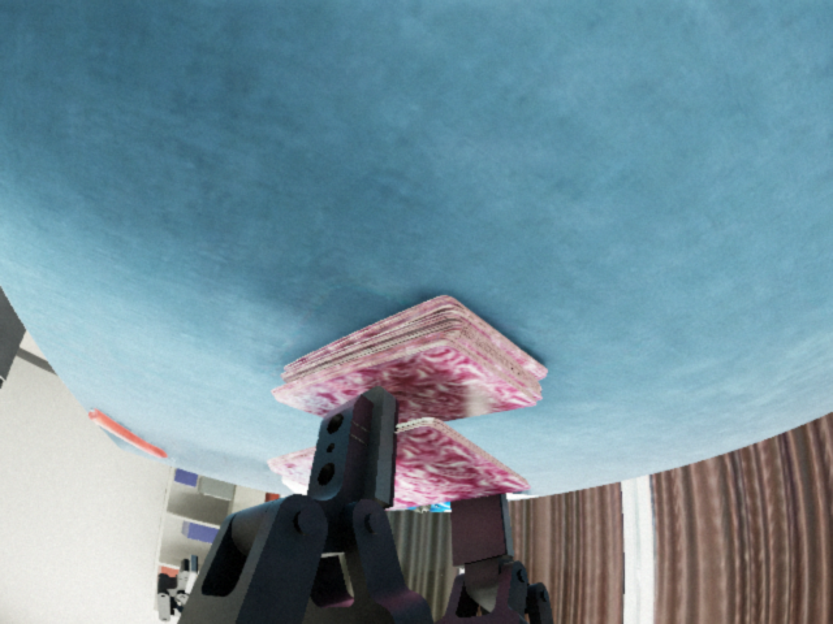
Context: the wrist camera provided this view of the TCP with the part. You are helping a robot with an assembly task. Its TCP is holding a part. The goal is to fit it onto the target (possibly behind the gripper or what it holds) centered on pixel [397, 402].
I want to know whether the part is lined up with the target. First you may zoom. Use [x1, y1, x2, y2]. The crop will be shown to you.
[200, 150, 630, 580]
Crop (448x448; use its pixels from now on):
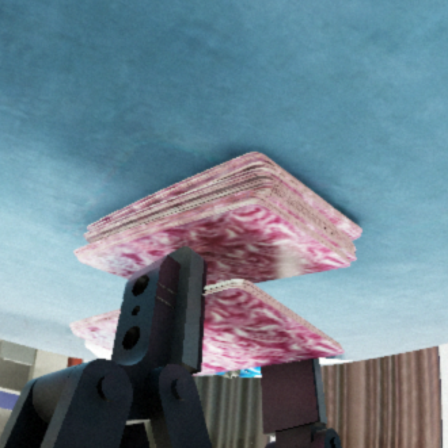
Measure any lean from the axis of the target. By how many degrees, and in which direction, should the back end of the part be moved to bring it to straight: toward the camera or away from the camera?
11°, away from the camera
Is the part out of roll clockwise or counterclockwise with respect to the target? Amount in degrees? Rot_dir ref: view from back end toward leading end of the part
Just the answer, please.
1° counterclockwise
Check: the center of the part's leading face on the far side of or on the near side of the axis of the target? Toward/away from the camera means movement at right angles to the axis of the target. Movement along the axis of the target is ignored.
far side
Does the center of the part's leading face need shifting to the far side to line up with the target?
no
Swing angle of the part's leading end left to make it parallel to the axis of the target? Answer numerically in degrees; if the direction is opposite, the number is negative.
5
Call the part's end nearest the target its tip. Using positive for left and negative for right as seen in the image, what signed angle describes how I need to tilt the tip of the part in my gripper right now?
5°
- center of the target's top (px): [205, 263]
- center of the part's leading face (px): [200, 337]
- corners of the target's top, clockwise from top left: [70, 257], [255, 197], [355, 263], [178, 297]
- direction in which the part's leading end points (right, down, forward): [0.13, -0.72, 0.69]
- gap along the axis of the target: 25.2 mm
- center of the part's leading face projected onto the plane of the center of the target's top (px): [205, 271]
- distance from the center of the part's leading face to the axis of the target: 8.5 mm
